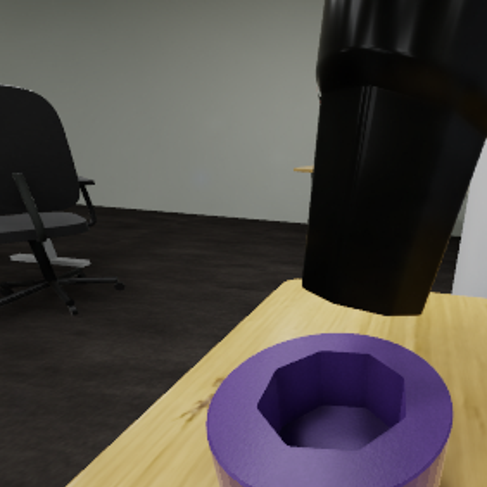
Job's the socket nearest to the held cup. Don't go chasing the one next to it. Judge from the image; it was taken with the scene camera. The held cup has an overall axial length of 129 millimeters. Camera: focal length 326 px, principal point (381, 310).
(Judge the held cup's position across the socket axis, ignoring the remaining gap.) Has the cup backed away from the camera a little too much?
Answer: Yes
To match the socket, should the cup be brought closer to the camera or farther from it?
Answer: Closer
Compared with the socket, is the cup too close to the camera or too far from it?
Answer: Too far
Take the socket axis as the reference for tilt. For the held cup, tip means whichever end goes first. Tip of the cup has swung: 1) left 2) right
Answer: 1
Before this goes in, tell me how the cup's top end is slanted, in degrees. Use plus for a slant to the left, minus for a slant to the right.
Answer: -11°
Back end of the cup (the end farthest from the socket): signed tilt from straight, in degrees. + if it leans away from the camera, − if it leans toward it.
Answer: 13°
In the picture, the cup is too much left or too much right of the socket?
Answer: Too much right
